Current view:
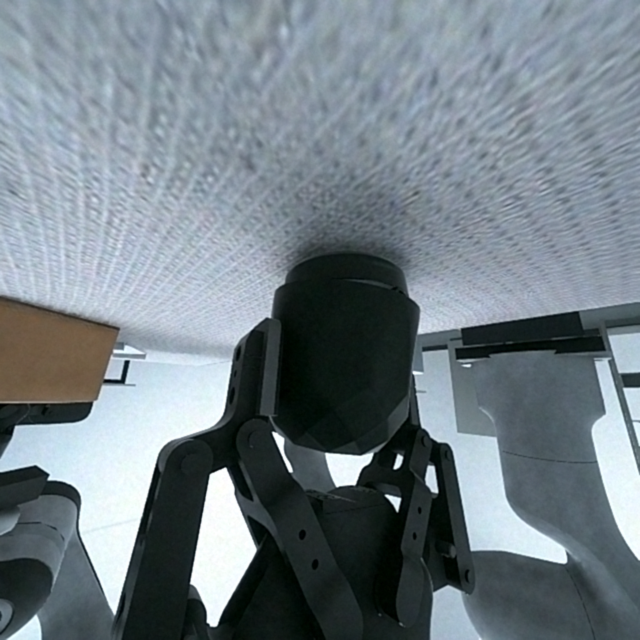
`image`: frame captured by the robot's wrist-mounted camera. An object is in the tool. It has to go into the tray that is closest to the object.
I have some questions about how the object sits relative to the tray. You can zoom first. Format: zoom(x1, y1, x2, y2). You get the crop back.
zoom(130, 140, 510, 520)
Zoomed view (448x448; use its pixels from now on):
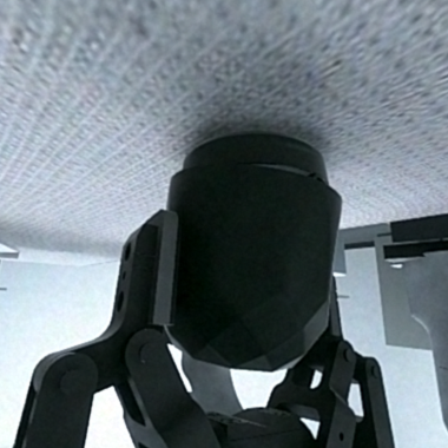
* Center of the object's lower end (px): (253, 197)
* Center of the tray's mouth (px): (252, 194)
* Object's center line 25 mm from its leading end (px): (245, 253)
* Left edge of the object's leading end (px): (173, 187)
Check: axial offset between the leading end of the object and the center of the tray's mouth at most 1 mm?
No
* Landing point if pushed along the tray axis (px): (253, 171)
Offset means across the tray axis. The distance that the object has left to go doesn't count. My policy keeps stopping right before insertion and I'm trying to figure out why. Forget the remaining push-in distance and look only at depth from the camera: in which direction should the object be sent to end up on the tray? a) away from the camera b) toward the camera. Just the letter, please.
a
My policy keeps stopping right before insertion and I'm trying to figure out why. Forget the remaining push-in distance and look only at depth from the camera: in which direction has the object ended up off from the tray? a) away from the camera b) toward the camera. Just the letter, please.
b
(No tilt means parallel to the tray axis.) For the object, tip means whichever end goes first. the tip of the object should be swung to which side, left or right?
left
